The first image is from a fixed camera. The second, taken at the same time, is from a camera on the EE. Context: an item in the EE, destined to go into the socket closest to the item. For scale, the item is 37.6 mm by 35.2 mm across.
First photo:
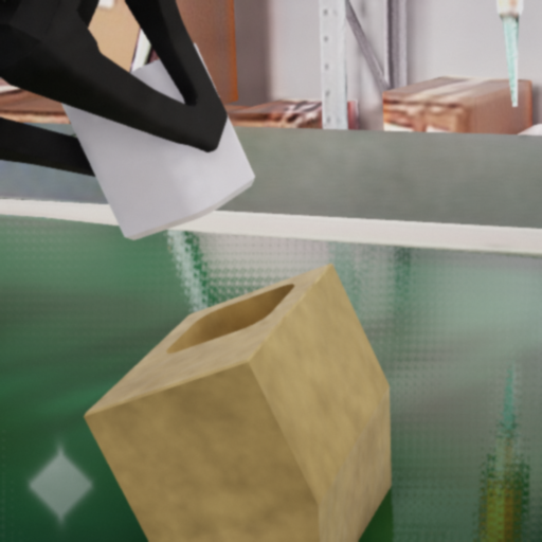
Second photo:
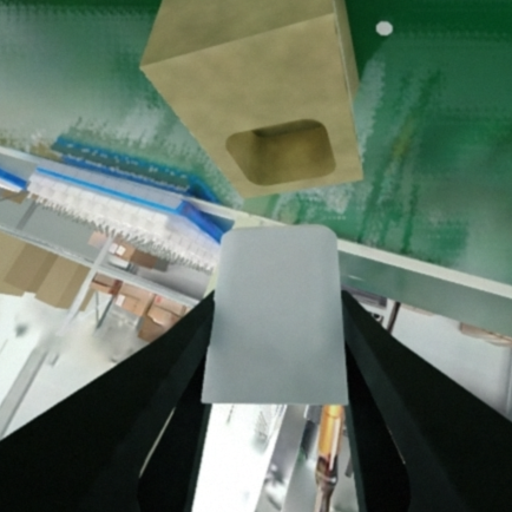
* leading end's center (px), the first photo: (192, 212)
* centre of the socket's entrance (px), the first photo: (230, 318)
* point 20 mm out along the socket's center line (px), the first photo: (203, 262)
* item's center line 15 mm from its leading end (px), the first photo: (172, 168)
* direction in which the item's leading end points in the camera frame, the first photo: [0.40, 0.90, 0.19]
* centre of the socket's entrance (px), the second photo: (283, 156)
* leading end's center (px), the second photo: (282, 244)
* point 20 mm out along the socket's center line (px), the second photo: (283, 200)
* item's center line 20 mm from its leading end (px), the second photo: (281, 302)
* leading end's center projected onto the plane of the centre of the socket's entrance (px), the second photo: (282, 164)
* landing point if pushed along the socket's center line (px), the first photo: (240, 311)
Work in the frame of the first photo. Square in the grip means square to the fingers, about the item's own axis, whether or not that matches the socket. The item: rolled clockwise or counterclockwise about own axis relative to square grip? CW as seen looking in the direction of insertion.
counterclockwise
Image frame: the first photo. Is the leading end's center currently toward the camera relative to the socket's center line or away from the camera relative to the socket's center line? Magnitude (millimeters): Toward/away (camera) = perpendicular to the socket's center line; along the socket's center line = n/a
away, 3.3 mm
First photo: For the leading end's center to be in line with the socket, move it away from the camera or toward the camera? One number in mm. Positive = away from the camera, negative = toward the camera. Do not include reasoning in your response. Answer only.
-3.3
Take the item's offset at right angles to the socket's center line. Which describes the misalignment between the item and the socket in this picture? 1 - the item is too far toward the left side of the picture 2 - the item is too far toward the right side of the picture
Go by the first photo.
2
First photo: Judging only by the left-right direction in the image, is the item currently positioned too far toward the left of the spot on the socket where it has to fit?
No
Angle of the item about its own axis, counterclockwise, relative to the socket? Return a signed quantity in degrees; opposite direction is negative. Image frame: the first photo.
-9.5
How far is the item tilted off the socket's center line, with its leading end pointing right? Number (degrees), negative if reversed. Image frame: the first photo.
-1.3
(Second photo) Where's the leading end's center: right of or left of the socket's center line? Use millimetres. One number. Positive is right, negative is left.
-0.3
